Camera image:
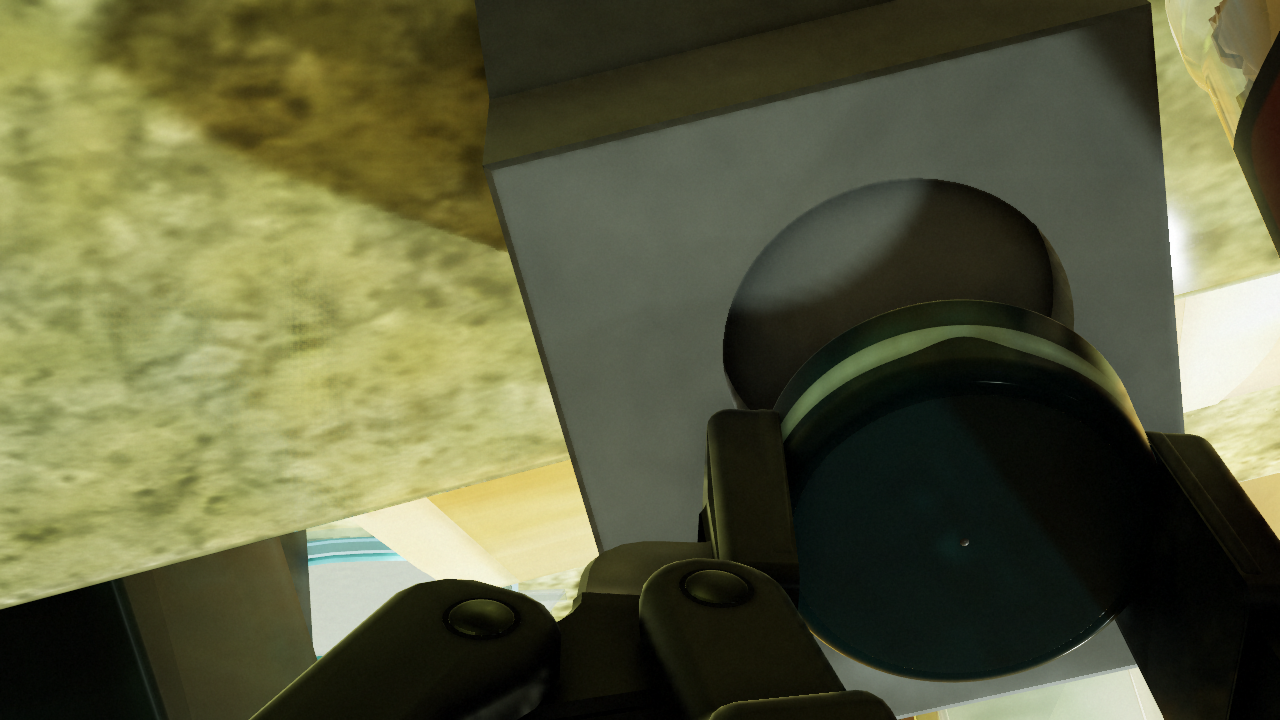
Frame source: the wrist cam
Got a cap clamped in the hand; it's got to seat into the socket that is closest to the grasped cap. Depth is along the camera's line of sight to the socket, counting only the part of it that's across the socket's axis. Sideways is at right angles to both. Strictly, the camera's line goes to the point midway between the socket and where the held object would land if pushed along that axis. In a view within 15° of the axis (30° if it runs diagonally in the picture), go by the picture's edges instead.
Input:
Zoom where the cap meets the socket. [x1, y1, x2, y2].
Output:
[580, 20, 1280, 720]
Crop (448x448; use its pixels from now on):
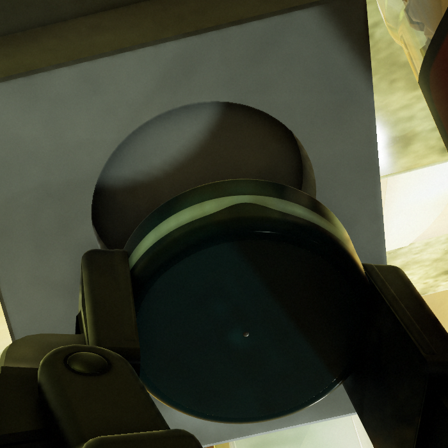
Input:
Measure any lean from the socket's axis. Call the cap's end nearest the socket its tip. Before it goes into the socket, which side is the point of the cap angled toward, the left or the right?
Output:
It's angled toward the right.
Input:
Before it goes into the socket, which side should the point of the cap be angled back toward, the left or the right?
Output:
It should be angled back toward the left.
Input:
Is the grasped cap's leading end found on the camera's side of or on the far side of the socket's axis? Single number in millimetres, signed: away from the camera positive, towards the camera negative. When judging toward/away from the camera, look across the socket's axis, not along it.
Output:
-0.7
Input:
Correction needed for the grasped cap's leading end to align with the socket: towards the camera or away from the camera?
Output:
away
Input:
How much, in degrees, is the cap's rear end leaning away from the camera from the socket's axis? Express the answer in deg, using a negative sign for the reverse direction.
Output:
1
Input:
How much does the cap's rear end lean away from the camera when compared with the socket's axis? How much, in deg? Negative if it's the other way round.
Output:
1
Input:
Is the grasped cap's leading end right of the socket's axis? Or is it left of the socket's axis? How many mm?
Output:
left, 0.4 mm
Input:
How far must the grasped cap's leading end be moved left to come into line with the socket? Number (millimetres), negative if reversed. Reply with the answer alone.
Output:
-0.4
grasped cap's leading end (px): (234, 281)
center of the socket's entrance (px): (203, 207)
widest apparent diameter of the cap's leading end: 241 px
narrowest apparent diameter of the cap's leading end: 194 px
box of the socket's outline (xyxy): [91, 102, 316, 302]
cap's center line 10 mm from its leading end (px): (242, 316)
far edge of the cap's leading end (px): (273, 366)
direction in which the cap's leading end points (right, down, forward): [0.05, -0.51, 0.86]
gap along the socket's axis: 28.9 mm
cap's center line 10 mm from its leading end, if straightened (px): (248, 313)
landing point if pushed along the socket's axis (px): (200, 205)
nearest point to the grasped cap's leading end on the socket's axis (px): (238, 283)
